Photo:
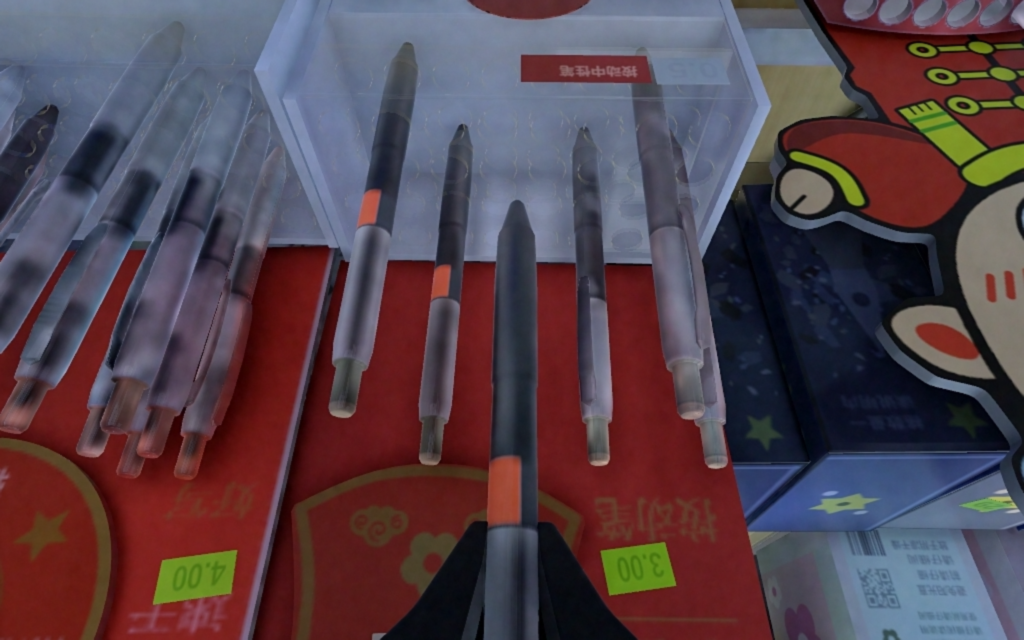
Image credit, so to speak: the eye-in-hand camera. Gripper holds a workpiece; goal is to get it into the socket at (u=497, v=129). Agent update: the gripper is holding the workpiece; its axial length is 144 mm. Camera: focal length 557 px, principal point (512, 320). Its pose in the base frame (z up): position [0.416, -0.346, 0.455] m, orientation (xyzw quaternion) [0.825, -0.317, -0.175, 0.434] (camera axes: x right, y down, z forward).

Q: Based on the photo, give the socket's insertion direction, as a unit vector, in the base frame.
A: [0.00, 0.00, -1.00]

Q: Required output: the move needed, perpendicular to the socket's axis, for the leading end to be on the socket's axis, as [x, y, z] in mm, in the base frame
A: [-6.9, 2.3, 0.0]

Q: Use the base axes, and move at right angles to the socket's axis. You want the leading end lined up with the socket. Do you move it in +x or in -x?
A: -x

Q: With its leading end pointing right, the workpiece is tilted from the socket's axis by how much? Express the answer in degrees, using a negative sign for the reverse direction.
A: 0

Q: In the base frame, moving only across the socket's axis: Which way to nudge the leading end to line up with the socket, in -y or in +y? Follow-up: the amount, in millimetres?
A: +y, 2.3 mm

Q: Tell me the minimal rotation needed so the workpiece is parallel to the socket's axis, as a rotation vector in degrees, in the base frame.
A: [0, 0, 0]

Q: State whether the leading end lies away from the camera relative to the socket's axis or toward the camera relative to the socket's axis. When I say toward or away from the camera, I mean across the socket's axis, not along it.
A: Toward
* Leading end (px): (517, 202)
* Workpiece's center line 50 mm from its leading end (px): (514, 354)
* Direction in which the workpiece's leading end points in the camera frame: [0.02, -0.83, 0.56]
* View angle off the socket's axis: 37°
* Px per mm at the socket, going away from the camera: 2.6
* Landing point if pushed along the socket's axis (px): (518, 121)
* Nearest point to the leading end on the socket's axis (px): (493, 210)
